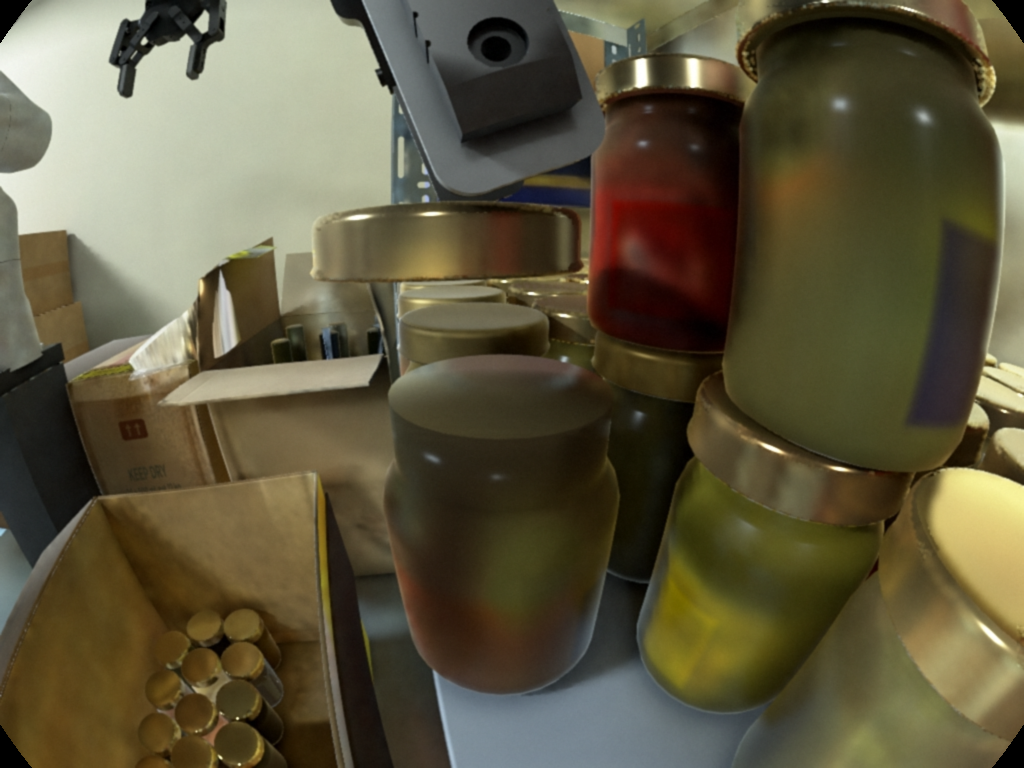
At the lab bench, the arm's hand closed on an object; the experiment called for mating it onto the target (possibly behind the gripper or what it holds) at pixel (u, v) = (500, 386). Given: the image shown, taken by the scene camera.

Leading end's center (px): (447, 266)
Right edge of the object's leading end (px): (579, 267)
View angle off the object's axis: 86°
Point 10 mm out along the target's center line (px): (500, 335)
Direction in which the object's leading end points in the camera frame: [-0.01, 0.94, 0.35]
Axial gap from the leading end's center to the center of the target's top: 22 mm
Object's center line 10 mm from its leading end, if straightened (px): (446, 214)
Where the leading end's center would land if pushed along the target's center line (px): (450, 378)
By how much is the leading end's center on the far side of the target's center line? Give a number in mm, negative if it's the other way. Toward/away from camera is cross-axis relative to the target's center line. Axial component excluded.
5
